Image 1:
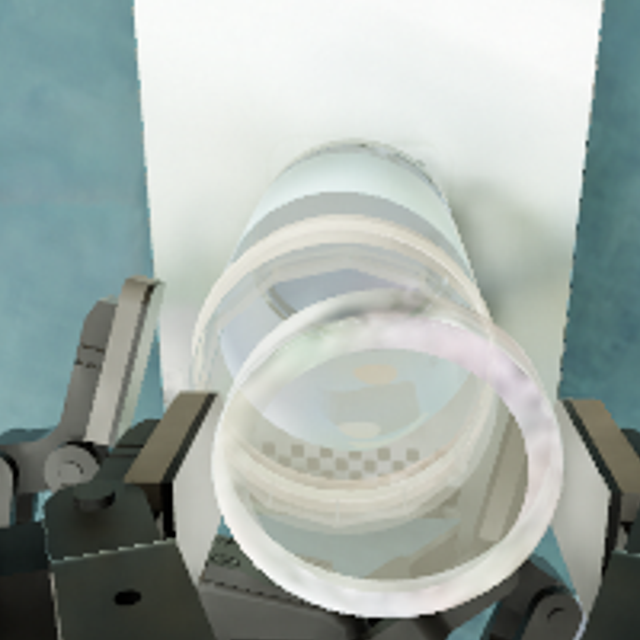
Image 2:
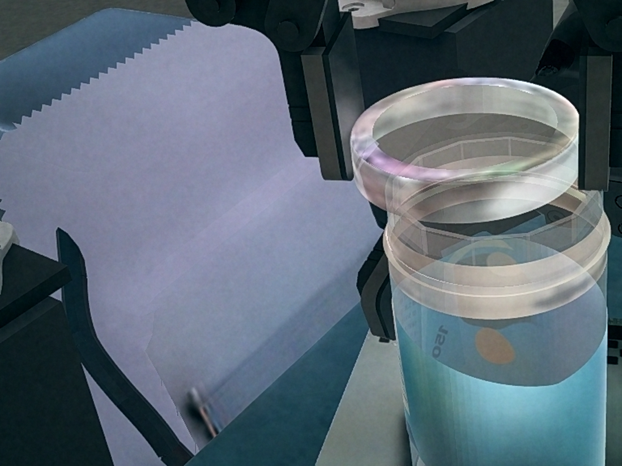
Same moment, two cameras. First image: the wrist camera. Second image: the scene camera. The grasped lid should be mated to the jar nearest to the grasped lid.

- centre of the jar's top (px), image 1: [341, 398]
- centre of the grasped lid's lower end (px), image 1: [386, 445]
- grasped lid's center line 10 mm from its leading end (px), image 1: [387, 475]
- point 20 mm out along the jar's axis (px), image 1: [338, 458]
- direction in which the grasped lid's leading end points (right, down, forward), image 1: [0.02, -0.39, 0.92]
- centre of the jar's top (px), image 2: [492, 185]
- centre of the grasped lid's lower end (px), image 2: [465, 163]
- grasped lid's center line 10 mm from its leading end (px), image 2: [463, 127]
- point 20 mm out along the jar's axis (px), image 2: [488, 110]
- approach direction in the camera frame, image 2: [0.14, 0.84, 0.52]
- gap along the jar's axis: 1.5 mm
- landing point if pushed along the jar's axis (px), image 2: [465, 168]
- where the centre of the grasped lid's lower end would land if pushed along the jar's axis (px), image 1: [386, 441]
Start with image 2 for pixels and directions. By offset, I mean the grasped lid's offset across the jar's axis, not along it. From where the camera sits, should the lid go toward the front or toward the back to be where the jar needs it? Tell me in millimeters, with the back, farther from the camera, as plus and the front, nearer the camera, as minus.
-9.2 mm
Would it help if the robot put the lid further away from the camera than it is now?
No
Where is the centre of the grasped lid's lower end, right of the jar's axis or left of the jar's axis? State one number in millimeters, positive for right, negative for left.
-6.1
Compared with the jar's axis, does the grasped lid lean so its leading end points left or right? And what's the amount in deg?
0 degrees
